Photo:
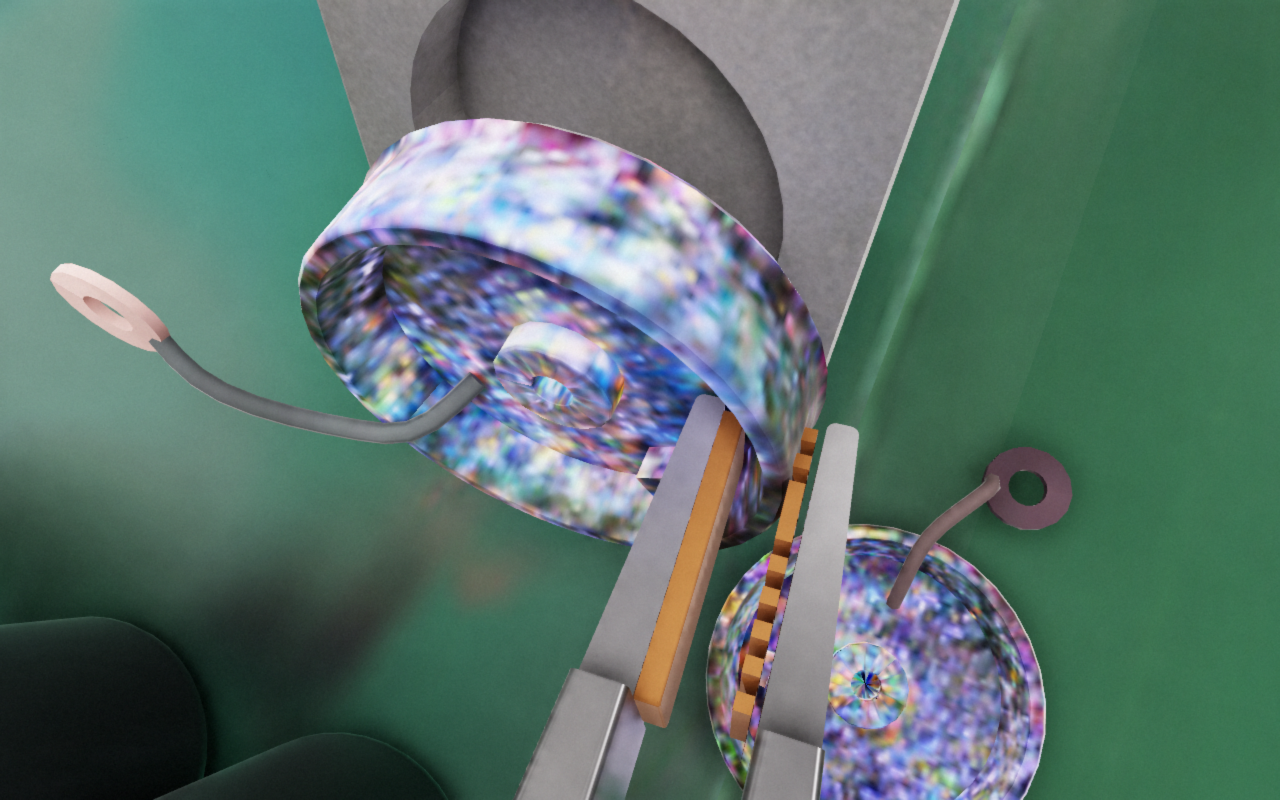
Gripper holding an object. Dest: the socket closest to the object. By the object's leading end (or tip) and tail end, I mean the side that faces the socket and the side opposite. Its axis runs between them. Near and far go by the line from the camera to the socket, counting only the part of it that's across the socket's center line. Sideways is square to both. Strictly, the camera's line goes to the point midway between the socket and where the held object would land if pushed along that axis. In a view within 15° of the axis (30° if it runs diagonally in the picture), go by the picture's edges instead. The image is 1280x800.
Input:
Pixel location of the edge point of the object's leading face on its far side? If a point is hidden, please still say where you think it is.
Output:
(519, 399)

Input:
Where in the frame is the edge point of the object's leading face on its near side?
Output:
(709, 186)

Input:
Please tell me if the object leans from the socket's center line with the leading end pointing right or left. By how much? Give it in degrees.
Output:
Left, 5°

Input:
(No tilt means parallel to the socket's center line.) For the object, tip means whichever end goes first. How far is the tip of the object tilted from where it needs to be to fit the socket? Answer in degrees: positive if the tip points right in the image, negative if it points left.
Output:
-5°

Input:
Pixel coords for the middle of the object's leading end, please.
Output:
(589, 320)

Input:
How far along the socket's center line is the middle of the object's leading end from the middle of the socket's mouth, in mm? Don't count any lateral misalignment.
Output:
37 mm

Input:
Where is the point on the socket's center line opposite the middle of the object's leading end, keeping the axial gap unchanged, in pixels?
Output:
(487, 314)

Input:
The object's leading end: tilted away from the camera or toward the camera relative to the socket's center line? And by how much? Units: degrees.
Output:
Toward, 1°

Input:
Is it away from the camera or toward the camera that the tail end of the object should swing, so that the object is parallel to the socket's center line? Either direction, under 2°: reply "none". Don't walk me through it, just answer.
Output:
none

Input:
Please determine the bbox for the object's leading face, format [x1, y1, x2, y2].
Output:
[377, 113, 822, 456]

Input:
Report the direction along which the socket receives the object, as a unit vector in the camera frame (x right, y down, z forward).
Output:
[0.42, -0.73, 0.54]

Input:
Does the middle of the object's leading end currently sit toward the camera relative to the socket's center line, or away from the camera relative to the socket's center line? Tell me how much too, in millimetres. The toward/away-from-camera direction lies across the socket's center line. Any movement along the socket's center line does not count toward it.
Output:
Toward, 16 mm

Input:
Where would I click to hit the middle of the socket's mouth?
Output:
(586, 190)

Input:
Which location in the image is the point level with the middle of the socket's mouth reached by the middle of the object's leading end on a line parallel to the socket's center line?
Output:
(682, 185)

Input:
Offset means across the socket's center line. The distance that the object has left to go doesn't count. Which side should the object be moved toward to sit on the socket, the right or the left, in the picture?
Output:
left

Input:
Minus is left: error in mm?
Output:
14 mm

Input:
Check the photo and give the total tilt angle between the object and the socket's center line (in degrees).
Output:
5°
